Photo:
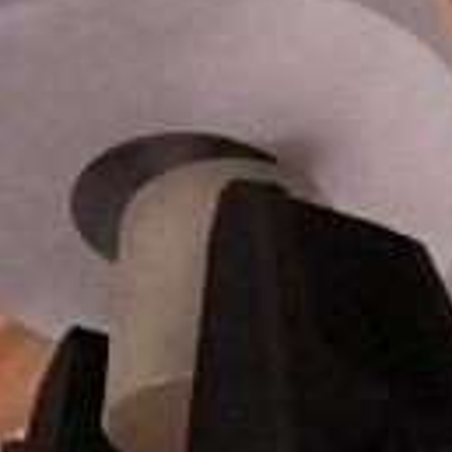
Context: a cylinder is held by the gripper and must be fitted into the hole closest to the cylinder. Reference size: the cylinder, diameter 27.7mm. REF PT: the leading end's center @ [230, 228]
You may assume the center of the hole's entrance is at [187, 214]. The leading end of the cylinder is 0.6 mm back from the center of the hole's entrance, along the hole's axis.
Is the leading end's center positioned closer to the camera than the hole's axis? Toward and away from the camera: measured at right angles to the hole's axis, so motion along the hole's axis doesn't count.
No
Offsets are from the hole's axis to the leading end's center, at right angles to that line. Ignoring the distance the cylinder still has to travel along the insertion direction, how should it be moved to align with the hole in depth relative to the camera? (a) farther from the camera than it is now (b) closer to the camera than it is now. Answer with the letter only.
b
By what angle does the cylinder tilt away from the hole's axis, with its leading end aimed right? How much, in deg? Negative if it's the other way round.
-0.7
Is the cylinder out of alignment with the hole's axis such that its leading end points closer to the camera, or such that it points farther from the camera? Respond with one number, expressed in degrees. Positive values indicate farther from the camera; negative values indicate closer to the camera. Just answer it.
-0.1
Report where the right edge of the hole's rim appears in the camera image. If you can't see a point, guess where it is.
[306, 215]
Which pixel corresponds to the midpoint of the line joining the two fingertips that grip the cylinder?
[219, 294]
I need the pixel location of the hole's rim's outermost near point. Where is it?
[188, 132]
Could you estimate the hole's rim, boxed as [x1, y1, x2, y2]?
[70, 132, 306, 282]
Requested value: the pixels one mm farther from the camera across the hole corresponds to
5.0
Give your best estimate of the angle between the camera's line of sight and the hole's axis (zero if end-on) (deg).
50.4
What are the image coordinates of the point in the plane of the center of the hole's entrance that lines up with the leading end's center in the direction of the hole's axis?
[230, 224]
